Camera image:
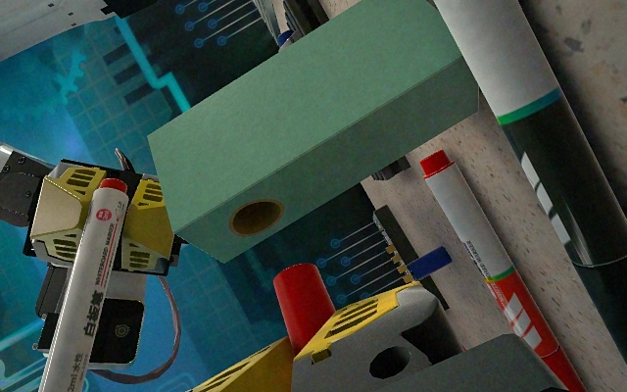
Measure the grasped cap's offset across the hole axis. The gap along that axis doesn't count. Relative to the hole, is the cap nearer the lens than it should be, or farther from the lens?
Farther
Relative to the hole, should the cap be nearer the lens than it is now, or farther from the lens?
Nearer
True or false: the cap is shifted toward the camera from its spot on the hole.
False
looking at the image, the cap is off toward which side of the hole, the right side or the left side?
the right side
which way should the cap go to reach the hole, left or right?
left
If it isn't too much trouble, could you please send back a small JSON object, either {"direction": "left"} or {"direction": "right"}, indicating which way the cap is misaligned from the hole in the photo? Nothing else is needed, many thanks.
{"direction": "right"}
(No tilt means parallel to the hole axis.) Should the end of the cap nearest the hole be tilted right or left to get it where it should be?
left
